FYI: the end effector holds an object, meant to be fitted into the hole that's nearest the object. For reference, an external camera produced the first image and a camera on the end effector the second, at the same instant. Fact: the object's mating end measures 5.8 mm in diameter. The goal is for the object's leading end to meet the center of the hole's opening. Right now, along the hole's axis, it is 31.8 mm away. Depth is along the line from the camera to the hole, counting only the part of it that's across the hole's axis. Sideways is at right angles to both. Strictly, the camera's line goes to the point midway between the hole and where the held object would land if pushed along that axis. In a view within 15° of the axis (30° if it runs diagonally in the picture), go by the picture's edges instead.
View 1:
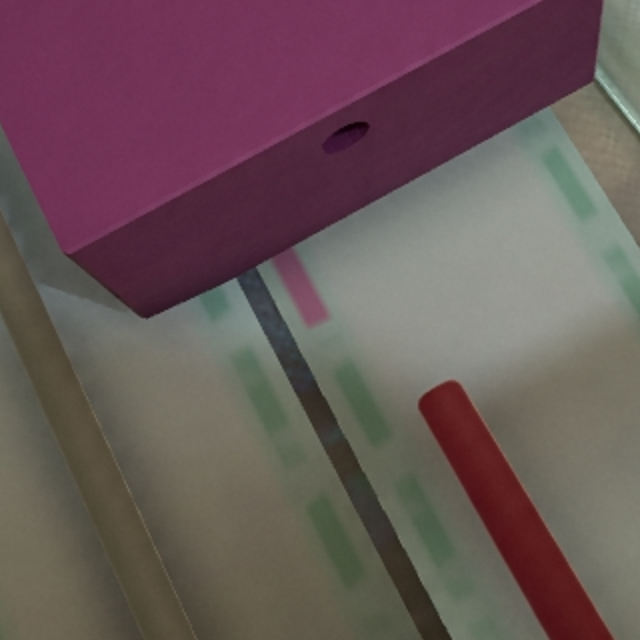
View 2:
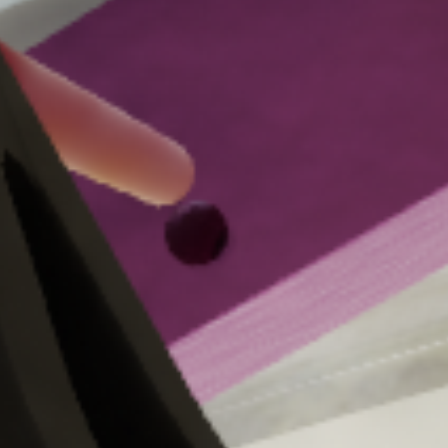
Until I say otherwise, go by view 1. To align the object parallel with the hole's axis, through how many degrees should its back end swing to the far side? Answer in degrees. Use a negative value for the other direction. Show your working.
If it were straight, the object would be seen about 79° from end-on
It's seen about 80° from end-on
Its back end leans 80 - 79 = 1° to the far side, so its leading end points to the near side
=> -1

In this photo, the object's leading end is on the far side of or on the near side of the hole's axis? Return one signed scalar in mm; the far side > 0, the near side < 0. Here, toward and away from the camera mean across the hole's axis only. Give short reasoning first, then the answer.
View 1: leading end at (436, 390), hole at (345, 137)
View 2: leading end at (165, 174), hole at (196, 233)
Let g be the gap along the axis, d the offset away from view 1's camera, and s the offset to the right in view 1
s ≈ -5.3 mm
In view 1 it looks 28.8 mm out along the axis: 0.93 g + 0.38 d + 0.01 s = 28.8
In view 2 it looks 4.3 mm out along the axis: 0.27 g + 0.8 d + 0.53 s = 4.3
Solving: g = 31.8 mm, d = -1.8 mm
=> -1.8
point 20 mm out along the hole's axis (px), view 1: (427, 279)
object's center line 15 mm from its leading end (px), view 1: (507, 511)
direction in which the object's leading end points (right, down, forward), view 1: [-0.50, -0.81, 0.29]
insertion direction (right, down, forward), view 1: [-0.49, -0.82, 0.30]
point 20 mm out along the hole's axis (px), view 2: (141, 208)
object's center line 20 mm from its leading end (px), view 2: (93, 139)
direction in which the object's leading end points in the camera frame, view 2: [0.38, 0.15, 0.91]
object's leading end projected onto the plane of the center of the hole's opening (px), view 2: (250, 218)
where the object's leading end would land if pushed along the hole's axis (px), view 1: (303, 154)

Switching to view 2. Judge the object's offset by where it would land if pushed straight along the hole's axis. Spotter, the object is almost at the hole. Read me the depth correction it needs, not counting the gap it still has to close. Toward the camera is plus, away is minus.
-4.3 mm

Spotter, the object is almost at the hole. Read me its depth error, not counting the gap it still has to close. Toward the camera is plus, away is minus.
+4.3 mm
